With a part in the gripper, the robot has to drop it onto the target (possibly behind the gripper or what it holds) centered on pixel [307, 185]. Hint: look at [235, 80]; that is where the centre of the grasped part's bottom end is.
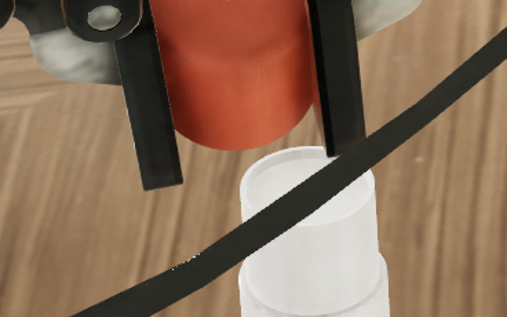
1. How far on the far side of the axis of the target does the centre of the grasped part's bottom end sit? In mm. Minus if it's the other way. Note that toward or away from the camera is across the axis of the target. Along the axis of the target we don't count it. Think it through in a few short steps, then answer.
Lower end at [235, 80], target at [307, 185]
Gap along the axis ≈ 27.8 mm
Pushed straight on, it lands at [246, 216]
Its miss has a component of 26.7 px towards the camera
Scale that way ≈ 3.51 px/mm
Offset = 26.7 / 3.51 = 7.6 mm
=> -7.6

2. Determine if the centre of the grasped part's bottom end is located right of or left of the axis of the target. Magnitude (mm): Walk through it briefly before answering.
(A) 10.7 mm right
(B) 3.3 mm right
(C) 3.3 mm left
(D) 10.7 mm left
Lower end at [235, 80], target at [307, 185]
Gap along the axis ≈ 27.8 mm
Pushed straight on, it lands at [246, 216]
Its miss has a component of 62.9 px left
Scale that way ≈ 5.9 px/mm
Offset = 62.9 / 5.9 = 10.7 mm
=> D

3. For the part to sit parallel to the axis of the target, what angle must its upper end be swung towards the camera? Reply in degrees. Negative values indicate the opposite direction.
-24
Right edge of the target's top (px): [375, 180]
